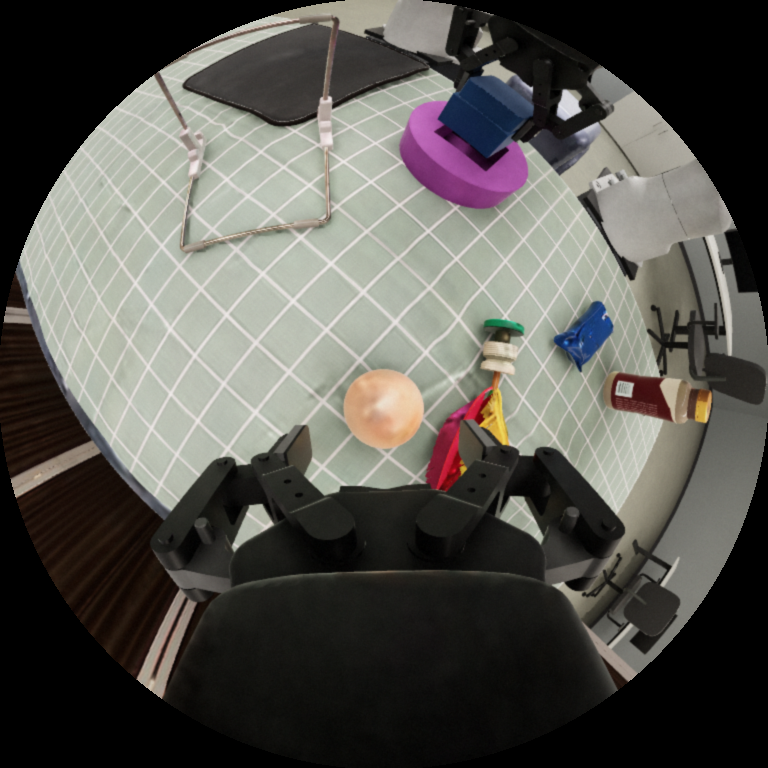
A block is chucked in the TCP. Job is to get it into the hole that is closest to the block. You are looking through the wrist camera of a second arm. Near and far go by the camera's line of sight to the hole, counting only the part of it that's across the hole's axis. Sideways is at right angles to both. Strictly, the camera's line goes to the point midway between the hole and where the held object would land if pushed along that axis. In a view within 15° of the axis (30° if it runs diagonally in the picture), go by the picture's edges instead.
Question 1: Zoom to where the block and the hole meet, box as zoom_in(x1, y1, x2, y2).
zoom_in(370, 80, 530, 240)
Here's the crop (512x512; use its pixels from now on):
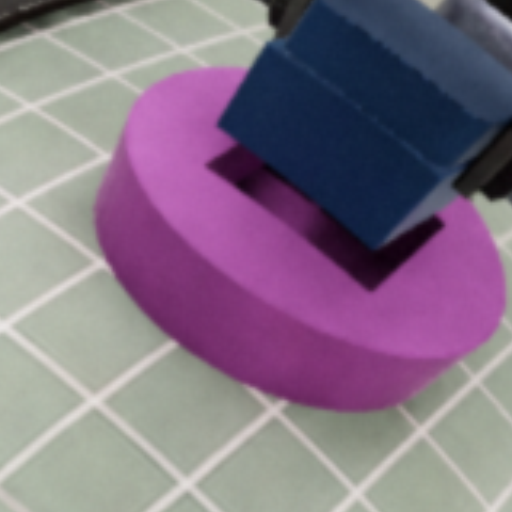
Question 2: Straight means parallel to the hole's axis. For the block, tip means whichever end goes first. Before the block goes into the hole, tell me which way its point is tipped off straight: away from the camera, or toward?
Toward
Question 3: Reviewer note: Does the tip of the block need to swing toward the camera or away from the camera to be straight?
The tip needs to swing 4° away from the camera.
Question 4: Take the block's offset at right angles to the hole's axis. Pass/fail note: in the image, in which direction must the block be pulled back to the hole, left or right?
Right
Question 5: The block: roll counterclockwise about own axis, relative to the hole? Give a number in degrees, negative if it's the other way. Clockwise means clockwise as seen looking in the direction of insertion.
-4
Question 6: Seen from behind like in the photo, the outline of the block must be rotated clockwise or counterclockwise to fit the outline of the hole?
counterclockwise
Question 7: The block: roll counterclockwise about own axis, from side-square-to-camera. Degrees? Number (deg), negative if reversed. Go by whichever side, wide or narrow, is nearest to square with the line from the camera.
-13
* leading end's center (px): (340,163)
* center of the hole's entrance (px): (334,192)
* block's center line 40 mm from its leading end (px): (403,86)
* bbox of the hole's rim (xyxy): [202, 109, 446, 293]
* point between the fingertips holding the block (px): (387,107)
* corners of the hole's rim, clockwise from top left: (202,165), (299,109), (446,224), (370,293)
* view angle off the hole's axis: 55 degrees
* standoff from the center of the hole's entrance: 12.3 mm
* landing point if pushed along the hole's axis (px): (323,184)
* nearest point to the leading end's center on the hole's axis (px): (351,171)
